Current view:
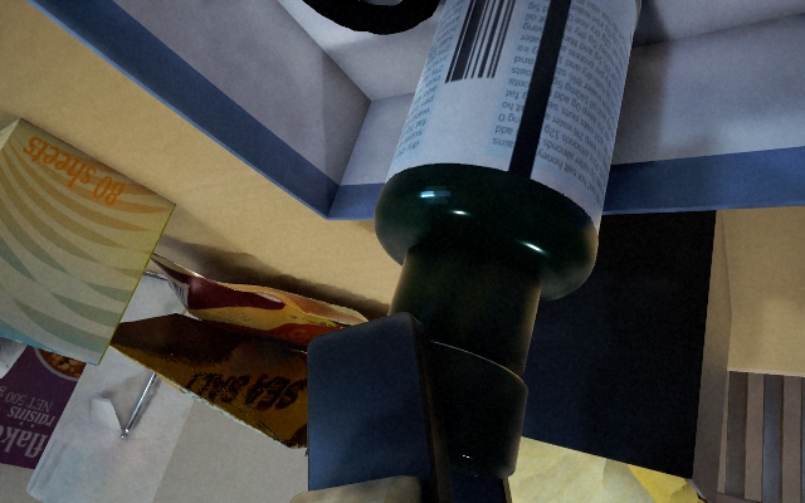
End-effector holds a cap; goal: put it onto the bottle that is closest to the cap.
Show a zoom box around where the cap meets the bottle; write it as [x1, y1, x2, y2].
[310, 190, 590, 470]
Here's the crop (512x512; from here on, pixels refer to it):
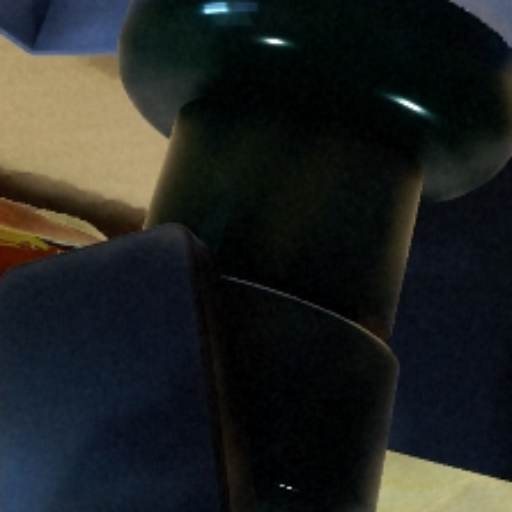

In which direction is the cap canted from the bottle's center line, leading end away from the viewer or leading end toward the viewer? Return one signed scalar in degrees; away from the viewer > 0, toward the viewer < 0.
4

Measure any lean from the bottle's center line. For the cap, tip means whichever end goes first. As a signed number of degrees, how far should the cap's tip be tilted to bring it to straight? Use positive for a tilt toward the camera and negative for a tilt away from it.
+4°

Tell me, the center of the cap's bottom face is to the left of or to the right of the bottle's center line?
Left

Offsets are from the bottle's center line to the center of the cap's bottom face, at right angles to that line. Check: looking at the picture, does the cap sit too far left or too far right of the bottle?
Too far left

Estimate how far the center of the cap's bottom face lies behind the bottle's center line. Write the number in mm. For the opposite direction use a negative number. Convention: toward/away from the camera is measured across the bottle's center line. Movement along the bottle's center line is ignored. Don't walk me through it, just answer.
-0.3
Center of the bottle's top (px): [258, 302]
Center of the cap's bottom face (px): [228, 322]
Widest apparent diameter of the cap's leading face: 346 px
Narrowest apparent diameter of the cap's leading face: 80 px
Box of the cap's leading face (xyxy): [65, 257, 400, 377]
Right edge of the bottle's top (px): [390, 339]
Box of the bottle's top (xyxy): [132, 255, 390, 343]
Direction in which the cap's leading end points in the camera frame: [0.27, -0.88, 0.40]
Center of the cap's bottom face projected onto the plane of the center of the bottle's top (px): [235, 295]
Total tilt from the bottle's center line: 4°
